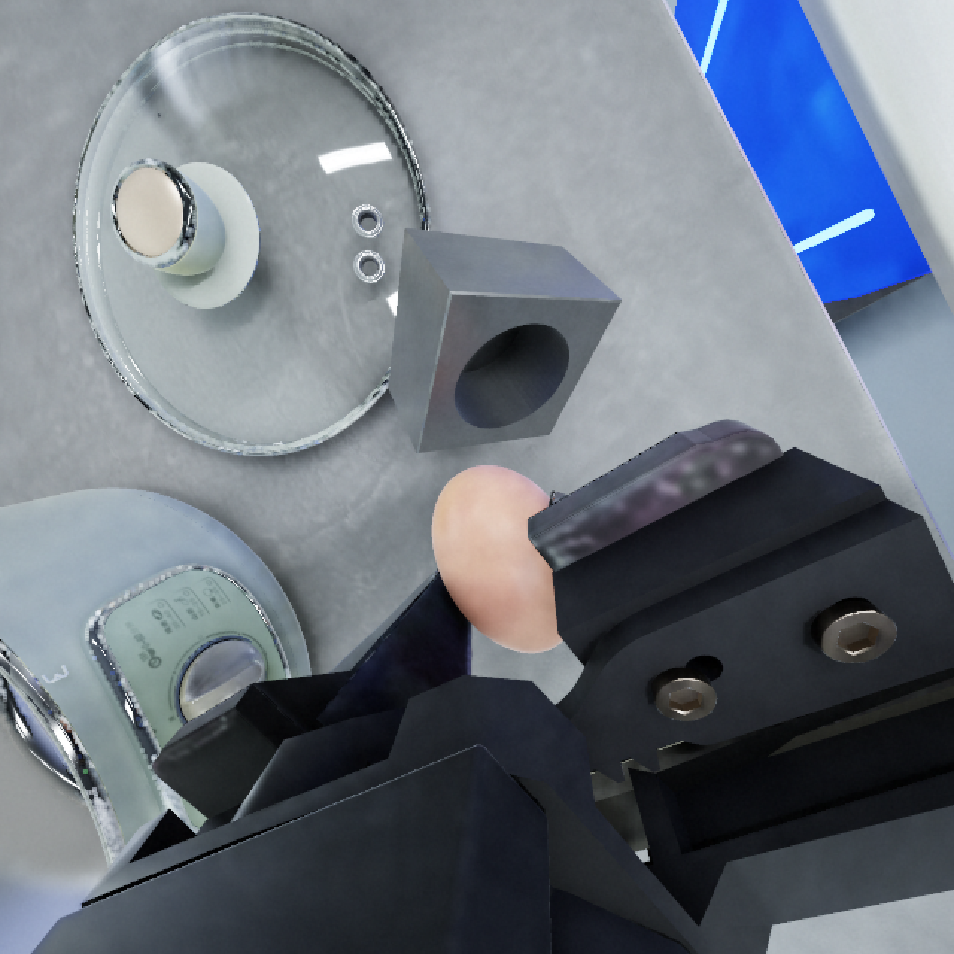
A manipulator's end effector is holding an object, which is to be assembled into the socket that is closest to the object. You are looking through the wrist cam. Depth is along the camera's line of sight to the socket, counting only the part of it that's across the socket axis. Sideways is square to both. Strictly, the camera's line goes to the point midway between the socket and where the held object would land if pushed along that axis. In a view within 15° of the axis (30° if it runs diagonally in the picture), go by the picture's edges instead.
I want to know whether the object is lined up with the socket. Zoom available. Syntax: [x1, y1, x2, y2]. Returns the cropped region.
[160, 230, 690, 760]
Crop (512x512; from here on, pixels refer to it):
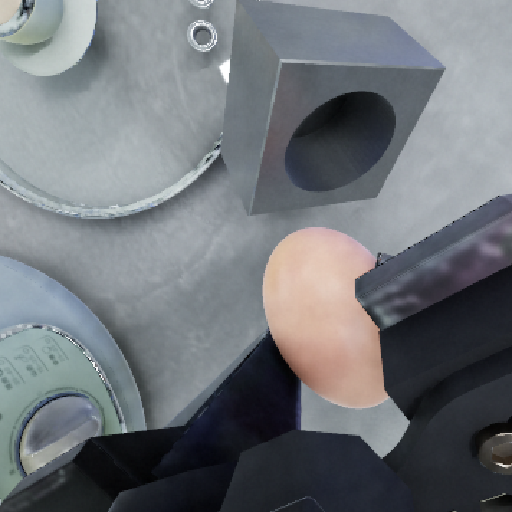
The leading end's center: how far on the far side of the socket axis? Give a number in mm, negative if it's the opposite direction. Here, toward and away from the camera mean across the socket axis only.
+5.6
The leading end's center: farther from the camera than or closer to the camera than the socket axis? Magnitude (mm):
5.6 mm farther
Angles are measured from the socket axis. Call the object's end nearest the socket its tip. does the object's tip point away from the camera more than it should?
no
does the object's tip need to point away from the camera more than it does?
yes
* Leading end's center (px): x=294, y=235
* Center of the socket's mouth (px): x=341, y=147
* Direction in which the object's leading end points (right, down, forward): [-0.43, -0.83, 0.35]
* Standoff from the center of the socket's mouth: 18.5 mm
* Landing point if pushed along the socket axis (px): x=276, y=198
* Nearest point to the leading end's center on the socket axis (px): x=365, y=182
